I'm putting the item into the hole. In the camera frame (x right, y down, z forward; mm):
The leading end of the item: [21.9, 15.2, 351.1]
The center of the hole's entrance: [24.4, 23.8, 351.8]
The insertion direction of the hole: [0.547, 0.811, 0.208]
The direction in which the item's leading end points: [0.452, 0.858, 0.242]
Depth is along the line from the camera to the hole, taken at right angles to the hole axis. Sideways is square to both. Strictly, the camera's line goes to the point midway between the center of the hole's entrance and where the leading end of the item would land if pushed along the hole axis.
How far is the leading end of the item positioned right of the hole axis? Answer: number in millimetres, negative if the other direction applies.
2.7
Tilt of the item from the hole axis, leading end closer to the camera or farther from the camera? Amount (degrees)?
Farther, 2 deg
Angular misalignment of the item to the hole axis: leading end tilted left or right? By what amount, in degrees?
Left, 6 deg
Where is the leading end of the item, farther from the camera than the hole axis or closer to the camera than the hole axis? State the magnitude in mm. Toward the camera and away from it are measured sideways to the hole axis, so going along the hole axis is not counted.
Farther, 1.2 mm
